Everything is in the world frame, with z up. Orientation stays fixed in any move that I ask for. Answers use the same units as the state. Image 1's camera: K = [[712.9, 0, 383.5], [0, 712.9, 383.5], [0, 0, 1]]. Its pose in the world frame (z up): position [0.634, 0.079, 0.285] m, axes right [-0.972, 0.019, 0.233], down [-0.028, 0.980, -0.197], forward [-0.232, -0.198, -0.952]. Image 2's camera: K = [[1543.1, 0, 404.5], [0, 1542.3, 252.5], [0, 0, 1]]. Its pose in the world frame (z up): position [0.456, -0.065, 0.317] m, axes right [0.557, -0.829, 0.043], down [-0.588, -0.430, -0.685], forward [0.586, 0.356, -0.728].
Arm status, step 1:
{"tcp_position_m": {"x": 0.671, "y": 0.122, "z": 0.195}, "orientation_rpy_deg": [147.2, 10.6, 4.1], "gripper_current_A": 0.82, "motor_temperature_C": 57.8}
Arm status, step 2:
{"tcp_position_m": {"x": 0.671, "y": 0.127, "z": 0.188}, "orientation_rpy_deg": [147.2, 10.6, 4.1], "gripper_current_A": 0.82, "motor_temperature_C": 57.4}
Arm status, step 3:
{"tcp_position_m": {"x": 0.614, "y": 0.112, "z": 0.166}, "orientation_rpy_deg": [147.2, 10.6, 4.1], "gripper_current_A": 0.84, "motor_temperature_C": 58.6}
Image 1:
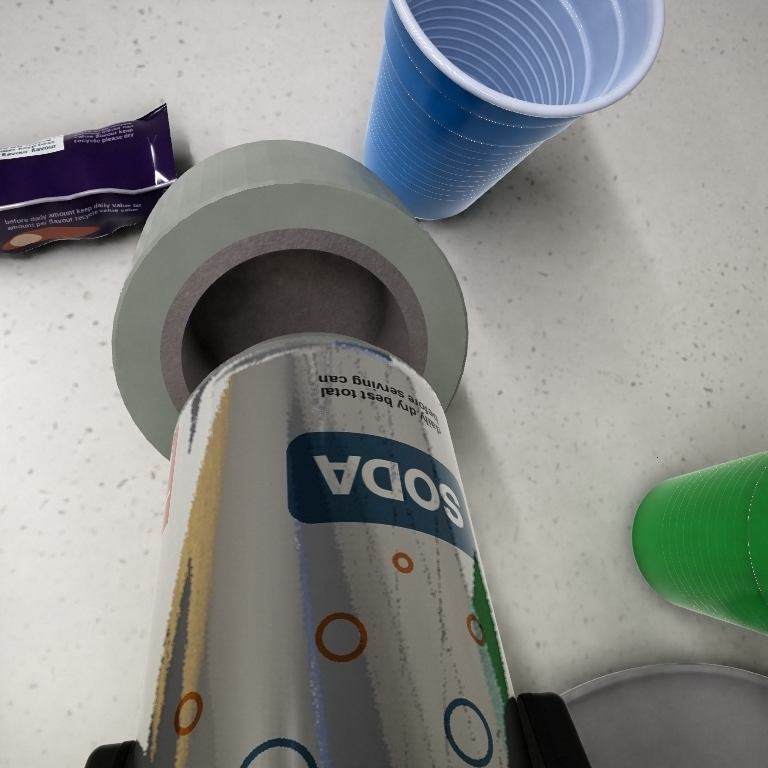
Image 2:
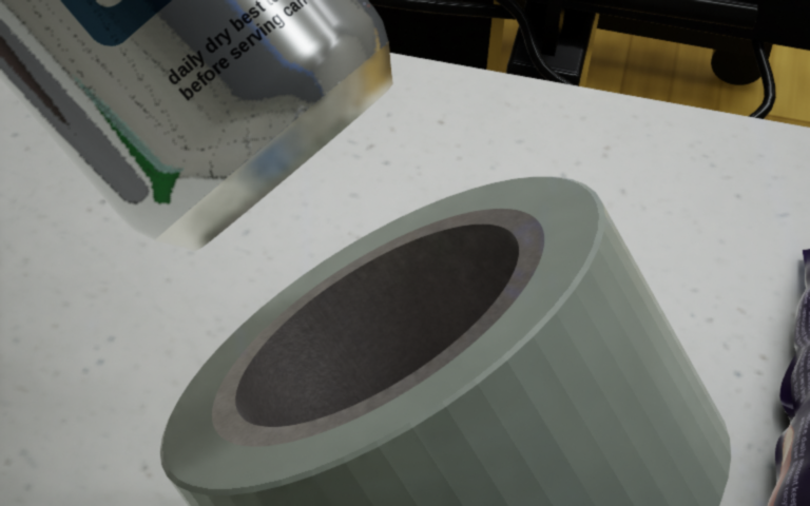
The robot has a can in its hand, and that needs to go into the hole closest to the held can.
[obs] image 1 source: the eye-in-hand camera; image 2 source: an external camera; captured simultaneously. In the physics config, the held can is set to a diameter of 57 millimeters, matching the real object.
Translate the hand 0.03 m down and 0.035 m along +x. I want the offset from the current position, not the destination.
{"x": 0.035, "y": 0.000, "z": -0.030}
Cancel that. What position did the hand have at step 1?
{"x": 0.671, "y": 0.122, "z": 0.195}
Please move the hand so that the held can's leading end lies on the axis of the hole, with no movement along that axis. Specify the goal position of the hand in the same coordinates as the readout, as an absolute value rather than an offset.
{"x": 0.613, "y": 0.115, "z": 0.164}
